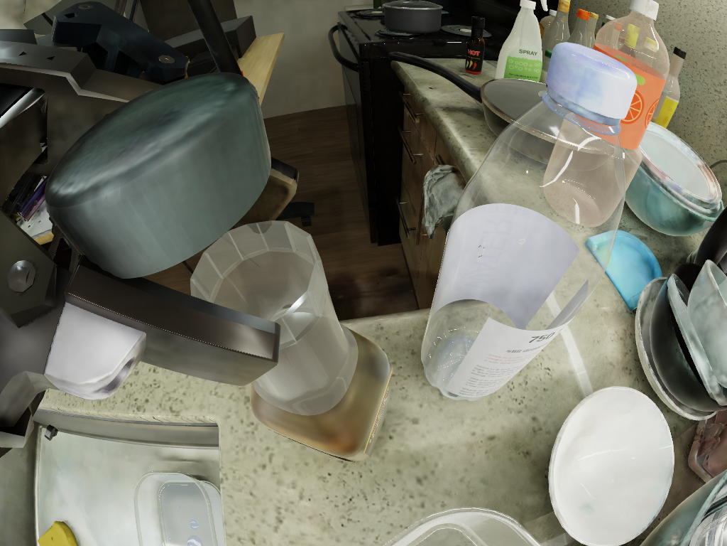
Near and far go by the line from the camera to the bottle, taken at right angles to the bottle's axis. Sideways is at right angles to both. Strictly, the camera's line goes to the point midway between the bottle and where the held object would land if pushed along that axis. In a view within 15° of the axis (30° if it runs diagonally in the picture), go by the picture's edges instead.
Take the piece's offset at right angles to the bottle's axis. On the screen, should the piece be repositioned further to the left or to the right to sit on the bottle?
It should be repositioned further to the right.

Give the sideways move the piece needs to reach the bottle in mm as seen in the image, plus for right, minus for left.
+7.1 mm

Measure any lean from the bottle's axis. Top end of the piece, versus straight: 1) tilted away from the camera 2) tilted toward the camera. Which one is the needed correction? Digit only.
1
